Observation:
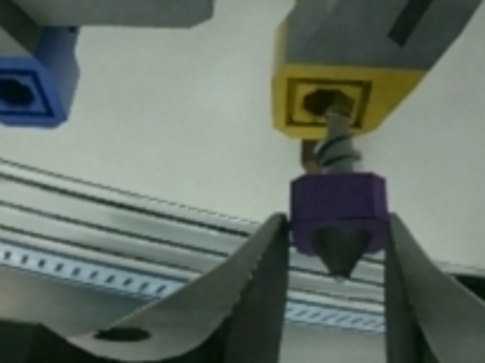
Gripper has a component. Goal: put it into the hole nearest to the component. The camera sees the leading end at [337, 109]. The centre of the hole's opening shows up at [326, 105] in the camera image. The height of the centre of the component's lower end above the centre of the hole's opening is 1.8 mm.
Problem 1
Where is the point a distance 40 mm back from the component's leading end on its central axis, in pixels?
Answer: [340, 263]
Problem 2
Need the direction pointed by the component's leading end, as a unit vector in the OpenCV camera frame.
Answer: [-0.03, -0.85, 0.52]
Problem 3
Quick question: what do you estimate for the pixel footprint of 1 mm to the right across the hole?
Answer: 4.0
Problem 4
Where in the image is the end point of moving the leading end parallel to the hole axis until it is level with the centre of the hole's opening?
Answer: [337, 103]
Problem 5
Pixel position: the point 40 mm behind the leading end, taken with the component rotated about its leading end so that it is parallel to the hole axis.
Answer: [340, 262]
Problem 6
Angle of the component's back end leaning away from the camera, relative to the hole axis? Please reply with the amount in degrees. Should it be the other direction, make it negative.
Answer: 1
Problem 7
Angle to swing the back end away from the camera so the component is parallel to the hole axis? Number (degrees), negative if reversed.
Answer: -1
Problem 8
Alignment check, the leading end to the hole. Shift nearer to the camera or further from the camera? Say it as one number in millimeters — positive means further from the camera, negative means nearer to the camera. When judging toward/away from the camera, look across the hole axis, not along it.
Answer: 1
